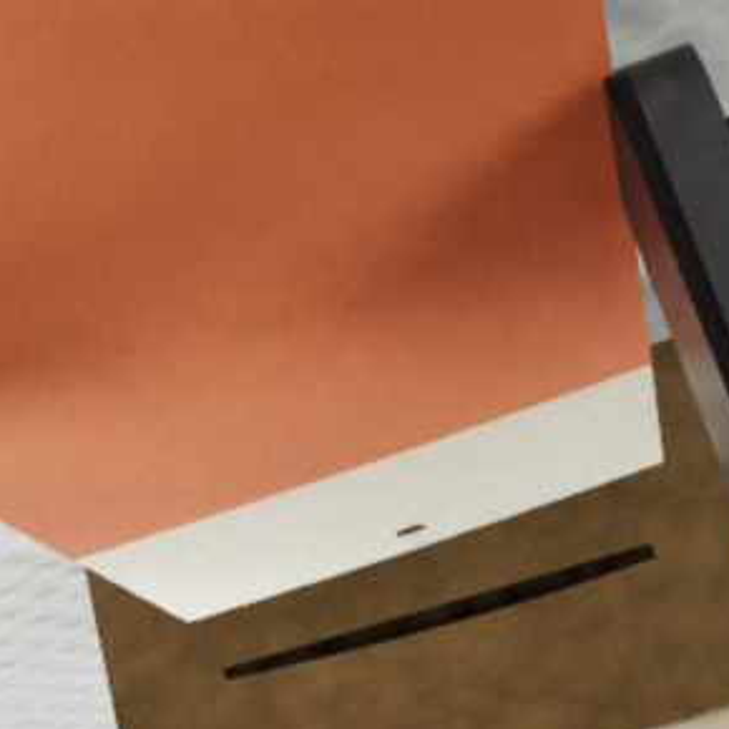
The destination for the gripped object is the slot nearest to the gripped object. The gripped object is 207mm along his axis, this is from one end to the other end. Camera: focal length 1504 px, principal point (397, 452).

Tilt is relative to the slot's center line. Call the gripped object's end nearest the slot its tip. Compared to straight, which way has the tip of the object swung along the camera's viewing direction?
Away from the camera

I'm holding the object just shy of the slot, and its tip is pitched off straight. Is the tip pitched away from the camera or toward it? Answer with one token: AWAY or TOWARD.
AWAY

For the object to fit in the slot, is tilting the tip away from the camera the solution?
No

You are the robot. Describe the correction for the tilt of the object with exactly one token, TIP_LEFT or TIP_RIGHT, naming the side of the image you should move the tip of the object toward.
TIP_LEFT

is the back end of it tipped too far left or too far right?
left
